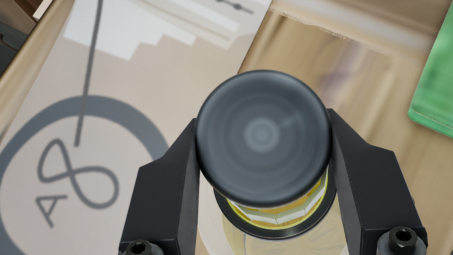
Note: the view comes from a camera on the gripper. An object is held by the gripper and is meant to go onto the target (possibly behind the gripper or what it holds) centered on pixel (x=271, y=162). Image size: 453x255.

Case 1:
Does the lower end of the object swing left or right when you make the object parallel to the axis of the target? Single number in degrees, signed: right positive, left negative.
1
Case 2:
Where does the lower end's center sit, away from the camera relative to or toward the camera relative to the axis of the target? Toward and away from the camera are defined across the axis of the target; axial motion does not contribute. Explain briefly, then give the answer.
Lower end at (263, 141), target at (271, 162)
Gap along the axis ≈ 5.3 mm
Pushed straight on, it lands at (264, 147)
Its miss has a component of 16.8 px away from the camera
Scale that way ≈ 3.06 px/mm
Offset = 16.8 / 3.06 = 5.5 mm
=> Away
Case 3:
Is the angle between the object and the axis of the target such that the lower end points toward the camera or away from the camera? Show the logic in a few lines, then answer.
Lower end at (263, 141)
10 mm back along its center line: (262, 136)
If it were straight, that would be at (259, 131)
The difference has a component of 5.9 px toward the camera
At about 3.28 px/mm, that's 5.9 / 3.28 = 1.8 mm
Its top leans asin(1.8 / 10) = 10° that way, so its lower end points away from the camera
=> Away
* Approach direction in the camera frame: [0.16, 0.33, 0.93]
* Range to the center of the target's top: 16.3 cm
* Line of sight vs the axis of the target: 16°
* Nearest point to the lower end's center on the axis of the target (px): (270, 157)
